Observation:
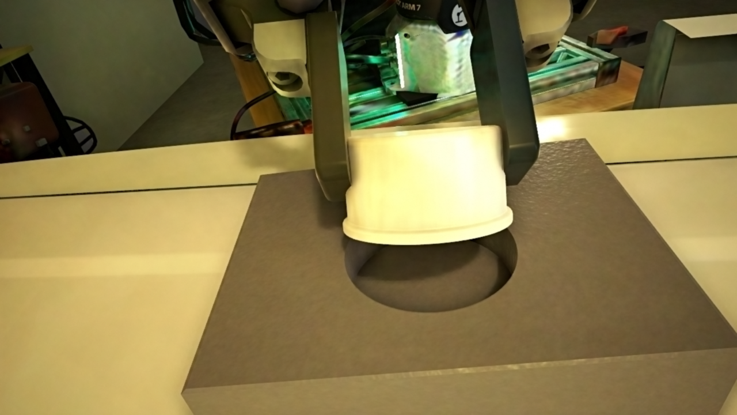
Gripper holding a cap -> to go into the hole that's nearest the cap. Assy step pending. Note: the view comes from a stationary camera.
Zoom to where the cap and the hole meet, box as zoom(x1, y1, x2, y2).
zoom(300, 95, 620, 415)
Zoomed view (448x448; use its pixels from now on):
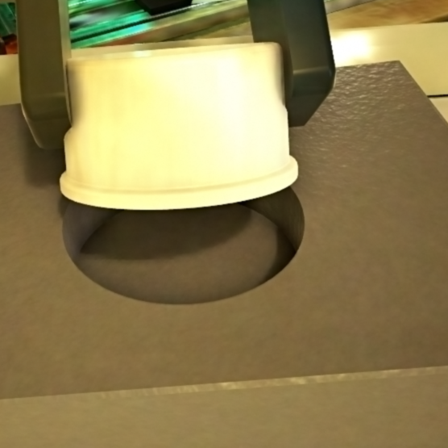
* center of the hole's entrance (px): [179, 216]
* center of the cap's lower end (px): [176, 179]
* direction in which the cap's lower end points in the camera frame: [0.09, 0.98, 0.19]
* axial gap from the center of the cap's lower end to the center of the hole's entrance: 8.3 mm
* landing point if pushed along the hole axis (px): [179, 217]
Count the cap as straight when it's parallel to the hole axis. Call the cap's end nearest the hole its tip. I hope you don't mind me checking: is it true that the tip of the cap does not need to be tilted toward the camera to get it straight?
Yes
